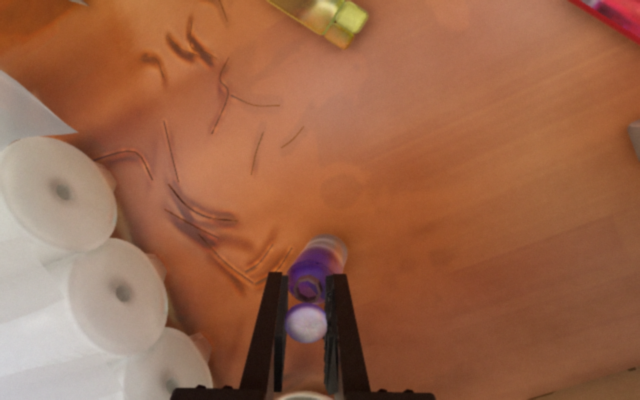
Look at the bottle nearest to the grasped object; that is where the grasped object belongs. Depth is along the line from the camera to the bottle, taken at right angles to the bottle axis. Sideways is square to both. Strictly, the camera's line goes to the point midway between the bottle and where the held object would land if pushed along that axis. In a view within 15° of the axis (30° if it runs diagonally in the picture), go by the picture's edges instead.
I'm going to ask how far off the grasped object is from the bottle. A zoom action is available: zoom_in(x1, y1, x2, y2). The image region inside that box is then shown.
zoom_in(260, 260, 370, 370)
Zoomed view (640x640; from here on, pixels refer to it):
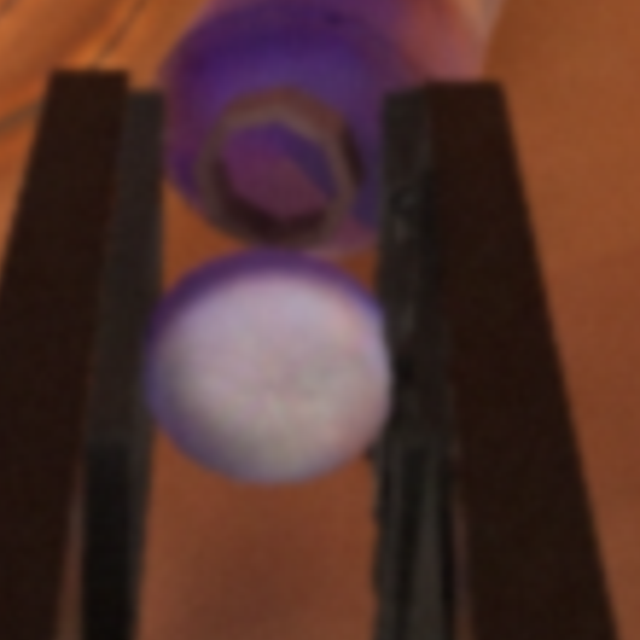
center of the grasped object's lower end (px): [270, 340]
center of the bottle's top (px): [273, 181]
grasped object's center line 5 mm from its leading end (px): [269, 376]
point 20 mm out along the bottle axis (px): [211, 308]
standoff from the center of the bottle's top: 18.6 mm
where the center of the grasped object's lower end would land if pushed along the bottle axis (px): [322, 220]
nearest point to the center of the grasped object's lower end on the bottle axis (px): [216, 298]
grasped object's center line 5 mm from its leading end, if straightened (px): [254, 376]
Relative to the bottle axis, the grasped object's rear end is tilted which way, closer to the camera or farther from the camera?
closer
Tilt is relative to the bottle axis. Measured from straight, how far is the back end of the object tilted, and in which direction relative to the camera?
6°, toward the camera
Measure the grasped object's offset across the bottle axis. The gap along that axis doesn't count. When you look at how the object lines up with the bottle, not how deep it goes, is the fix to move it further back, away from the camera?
No
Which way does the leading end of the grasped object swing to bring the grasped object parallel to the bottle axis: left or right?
right
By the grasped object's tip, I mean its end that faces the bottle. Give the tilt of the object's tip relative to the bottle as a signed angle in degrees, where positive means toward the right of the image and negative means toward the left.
-11°
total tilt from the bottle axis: 12 deg
